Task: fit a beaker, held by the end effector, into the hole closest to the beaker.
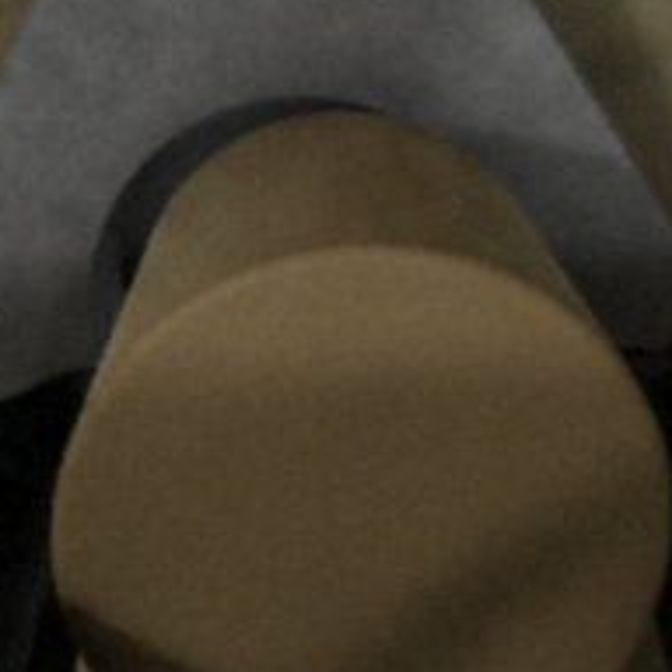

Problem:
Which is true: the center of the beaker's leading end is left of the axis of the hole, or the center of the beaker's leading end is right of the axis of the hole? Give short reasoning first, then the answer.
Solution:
Leading end at (342, 306), hole at (300, 303)
Gap along the axis ≈ 3.1 mm
Pushed straight in, it lands at (341, 298)
Its miss has a component of 41.0 px right
Scale that way ≈ 6.83 px/mm
Offset = 41.0 / 6.83 = 6.0 mm
So: right

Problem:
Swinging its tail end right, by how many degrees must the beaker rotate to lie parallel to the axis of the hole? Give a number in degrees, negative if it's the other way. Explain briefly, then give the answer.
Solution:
Leading end at (342, 306)
50 mm back along its center line: (364, 504)
If it were straight, that would be at (351, 492)
The difference has a component of 12.8 px right
At about 10.19 px/mm, that's 12.8 / 10.19 = 1.3 mm
Its tail end leans asin(1.3 / 50) = 1° that way, so its leading end points left
So: -1

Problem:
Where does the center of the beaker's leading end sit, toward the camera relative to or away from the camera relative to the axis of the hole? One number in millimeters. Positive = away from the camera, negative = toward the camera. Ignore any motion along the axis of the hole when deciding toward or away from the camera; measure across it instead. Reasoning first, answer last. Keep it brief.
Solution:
Leading end at (342, 306), hole at (300, 303)
Gap along the axis ≈ 3.1 mm
Pushed straight in, it lands at (341, 298)
Its miss has a component of 4.9 px toward the camera
Scale that way ≈ 6.49 px/mm
Offset = 4.9 / 6.49 = 0.8 mm
So: -0.8

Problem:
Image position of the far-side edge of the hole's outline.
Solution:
(301, 497)

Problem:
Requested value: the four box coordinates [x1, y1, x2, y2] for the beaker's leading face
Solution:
[139, 110, 541, 488]

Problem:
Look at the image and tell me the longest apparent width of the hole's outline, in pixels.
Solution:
421 px

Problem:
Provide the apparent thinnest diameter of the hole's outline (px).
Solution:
398 px

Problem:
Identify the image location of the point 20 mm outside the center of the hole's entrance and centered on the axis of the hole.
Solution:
(297, 360)

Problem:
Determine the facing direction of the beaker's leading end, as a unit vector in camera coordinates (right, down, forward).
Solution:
[-0.07, -0.20, 0.98]

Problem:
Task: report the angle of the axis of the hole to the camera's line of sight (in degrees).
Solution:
21°

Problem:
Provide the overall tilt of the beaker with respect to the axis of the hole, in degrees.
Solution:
2°
